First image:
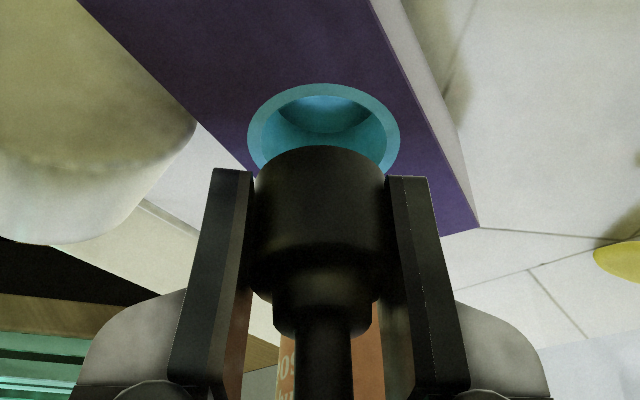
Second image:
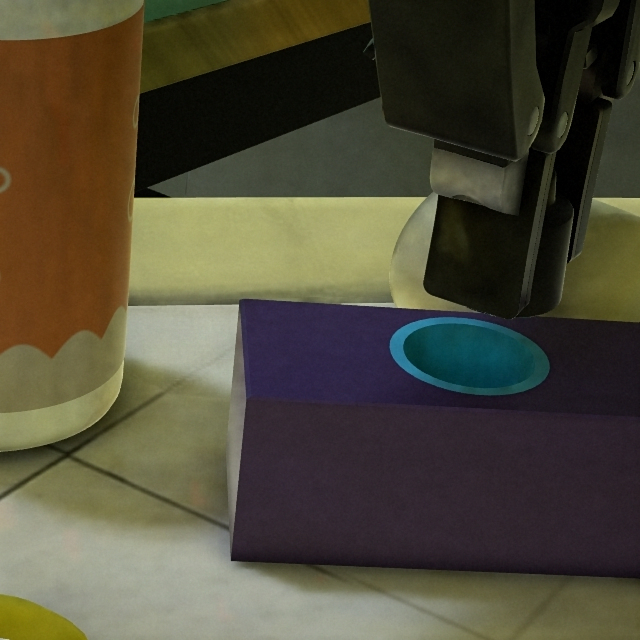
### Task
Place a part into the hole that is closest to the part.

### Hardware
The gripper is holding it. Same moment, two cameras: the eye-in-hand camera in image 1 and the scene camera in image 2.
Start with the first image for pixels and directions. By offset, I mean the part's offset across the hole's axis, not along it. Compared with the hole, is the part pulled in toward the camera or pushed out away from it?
Pulled in
